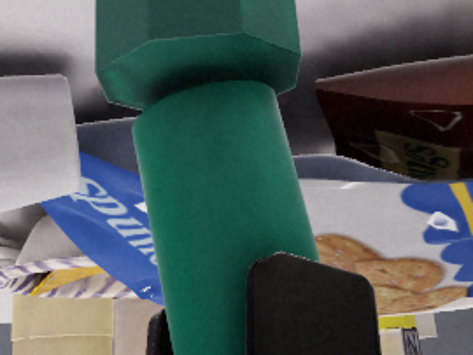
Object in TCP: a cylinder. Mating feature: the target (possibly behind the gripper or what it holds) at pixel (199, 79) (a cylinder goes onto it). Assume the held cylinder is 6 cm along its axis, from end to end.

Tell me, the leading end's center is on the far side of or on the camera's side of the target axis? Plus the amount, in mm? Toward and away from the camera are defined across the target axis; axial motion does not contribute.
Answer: Far side, 7.9 mm

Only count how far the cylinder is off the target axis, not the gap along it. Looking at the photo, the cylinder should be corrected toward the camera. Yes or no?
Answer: Yes

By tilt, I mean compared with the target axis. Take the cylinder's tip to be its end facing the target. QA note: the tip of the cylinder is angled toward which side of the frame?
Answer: Left

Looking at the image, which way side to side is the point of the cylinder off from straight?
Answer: Left

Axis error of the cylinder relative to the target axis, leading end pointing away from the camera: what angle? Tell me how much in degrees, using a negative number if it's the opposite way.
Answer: 0.1
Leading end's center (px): x=202, y=110
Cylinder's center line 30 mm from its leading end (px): x=242, y=255
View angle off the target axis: 66.5°
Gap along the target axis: 3.3 mm
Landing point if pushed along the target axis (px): x=201, y=95
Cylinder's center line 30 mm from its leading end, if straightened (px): x=212, y=260
